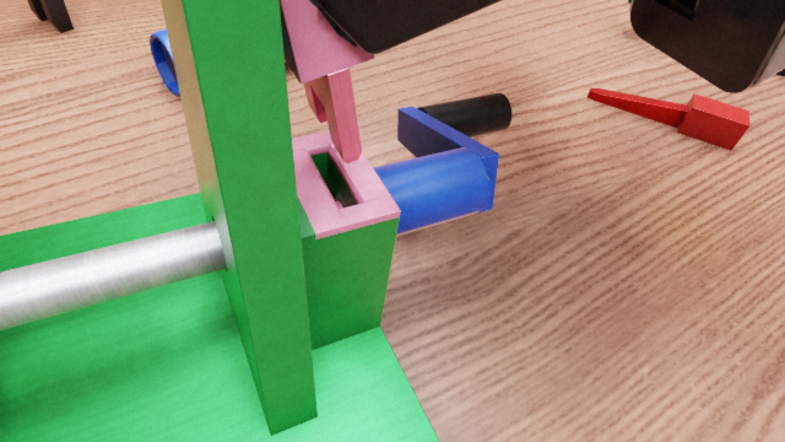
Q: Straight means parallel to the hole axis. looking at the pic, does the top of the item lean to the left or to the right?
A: left
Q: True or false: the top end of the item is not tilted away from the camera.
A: True
